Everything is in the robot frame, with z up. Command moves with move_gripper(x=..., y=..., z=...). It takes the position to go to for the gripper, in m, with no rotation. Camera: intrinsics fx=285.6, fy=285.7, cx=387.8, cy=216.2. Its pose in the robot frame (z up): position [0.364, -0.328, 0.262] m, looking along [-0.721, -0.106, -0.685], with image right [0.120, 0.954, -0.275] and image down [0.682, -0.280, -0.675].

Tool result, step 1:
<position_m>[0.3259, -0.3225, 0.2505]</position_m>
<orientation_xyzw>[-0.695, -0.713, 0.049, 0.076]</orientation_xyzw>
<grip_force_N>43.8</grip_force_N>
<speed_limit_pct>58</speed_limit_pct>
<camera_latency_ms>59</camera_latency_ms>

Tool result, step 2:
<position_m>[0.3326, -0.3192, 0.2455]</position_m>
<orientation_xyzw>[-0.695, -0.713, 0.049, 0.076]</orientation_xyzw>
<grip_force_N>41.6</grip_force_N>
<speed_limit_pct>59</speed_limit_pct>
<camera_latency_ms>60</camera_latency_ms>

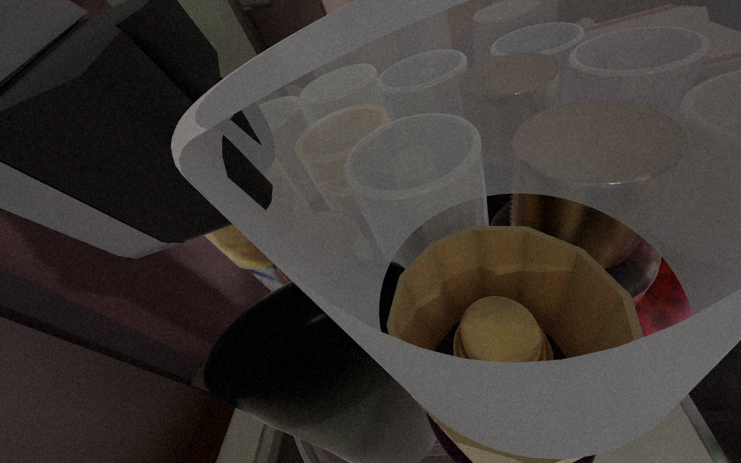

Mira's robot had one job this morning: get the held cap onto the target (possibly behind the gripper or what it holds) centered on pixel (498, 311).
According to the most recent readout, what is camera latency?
60 ms
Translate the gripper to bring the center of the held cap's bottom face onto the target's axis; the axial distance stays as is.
move_gripper(x=0.3354, y=-0.3214, z=0.2455)
